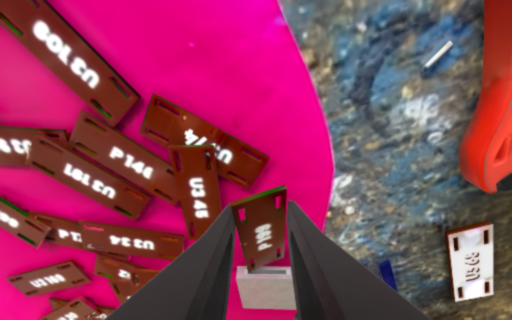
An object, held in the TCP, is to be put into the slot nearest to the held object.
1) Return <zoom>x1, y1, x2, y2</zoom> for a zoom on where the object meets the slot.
<zoom>180, 110, 350, 280</zoom>
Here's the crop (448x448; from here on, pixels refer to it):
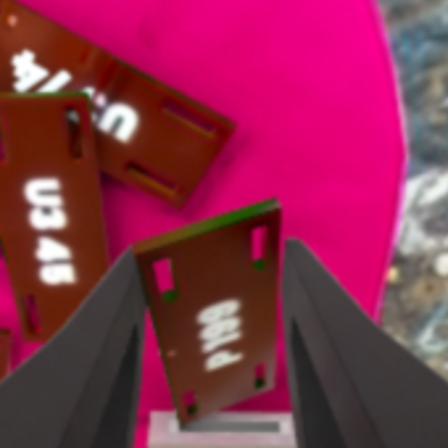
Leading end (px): (226, 402)
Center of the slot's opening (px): (229, 426)
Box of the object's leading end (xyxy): [176, 379, 274, 425]
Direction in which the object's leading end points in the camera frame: [0.07, 0.73, 0.68]
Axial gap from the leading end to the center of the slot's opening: 9 mm
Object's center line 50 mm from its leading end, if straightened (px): (218, 285)
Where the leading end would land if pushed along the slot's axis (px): (227, 419)
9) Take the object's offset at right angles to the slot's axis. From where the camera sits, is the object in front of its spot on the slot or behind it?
behind
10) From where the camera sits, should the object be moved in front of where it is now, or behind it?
in front
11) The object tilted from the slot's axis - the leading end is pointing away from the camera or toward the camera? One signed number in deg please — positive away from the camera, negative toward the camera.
+7.0
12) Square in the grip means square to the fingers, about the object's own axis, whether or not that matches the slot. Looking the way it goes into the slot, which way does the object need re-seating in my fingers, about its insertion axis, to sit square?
Clockwise
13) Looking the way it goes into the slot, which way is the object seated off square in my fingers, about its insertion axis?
Counterclockwise
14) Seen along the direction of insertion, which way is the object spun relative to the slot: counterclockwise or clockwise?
It's spun counterclockwise.
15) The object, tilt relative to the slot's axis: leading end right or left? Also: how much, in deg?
Right, 0.9 degrees
